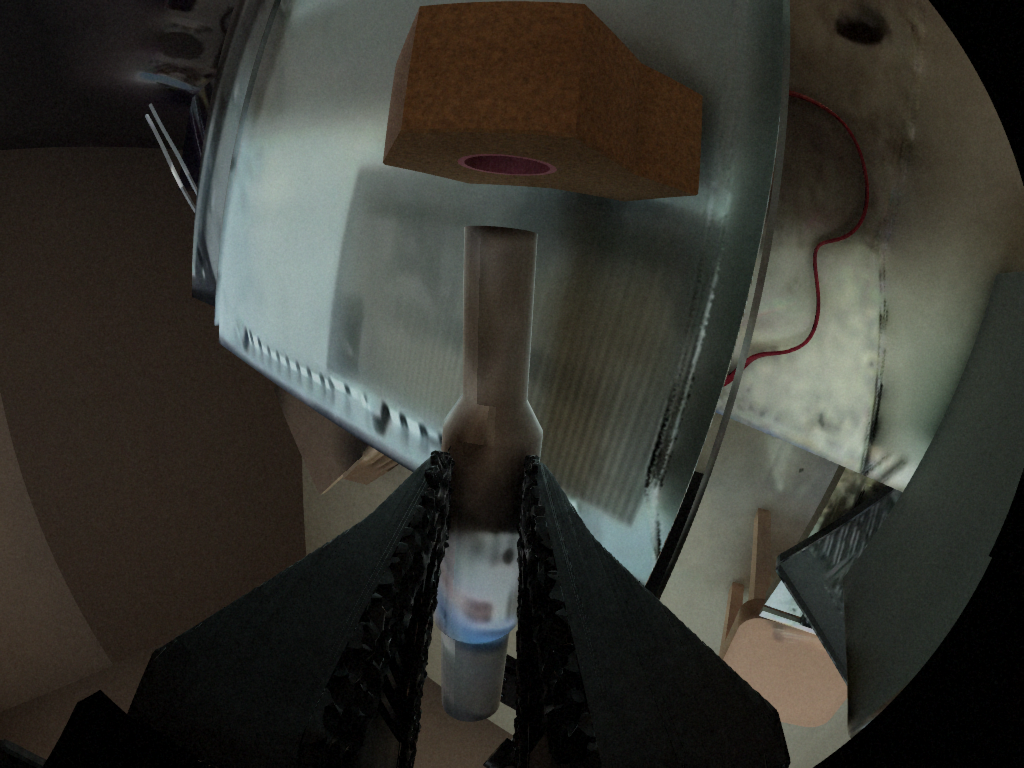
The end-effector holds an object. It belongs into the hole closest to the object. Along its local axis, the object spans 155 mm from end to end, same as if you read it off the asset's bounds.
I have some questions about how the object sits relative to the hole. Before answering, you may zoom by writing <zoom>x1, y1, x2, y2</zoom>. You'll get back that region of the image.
<zoom>240, 10, 710, 480</zoom>
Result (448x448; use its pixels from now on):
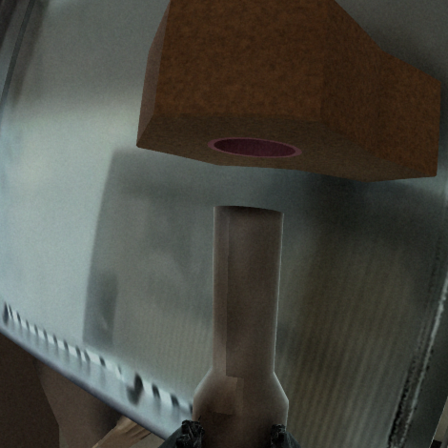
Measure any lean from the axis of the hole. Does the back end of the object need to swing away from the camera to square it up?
Yes
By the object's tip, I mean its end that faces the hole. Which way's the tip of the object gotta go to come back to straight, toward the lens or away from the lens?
Toward
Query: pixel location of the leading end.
[249, 208]
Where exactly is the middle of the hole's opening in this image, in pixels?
[254, 148]
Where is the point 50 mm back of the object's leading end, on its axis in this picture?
[232, 409]
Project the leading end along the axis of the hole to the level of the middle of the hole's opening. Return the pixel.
[254, 146]
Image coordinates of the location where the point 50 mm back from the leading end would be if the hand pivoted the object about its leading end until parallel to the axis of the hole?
[233, 405]
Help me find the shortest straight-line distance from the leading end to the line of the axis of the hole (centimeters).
0.2 cm
